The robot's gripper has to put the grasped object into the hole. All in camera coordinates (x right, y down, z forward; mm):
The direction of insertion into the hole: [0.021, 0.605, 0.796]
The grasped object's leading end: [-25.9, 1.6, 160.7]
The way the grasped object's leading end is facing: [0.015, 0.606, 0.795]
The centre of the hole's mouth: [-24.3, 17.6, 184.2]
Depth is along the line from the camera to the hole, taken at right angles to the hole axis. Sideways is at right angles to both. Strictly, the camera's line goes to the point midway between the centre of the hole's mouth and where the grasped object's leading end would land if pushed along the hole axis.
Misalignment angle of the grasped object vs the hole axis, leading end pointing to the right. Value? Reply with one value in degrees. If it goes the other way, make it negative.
0

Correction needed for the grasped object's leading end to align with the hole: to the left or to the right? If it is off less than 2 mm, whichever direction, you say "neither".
neither

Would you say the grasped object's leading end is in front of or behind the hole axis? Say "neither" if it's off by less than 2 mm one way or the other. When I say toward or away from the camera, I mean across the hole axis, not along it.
neither
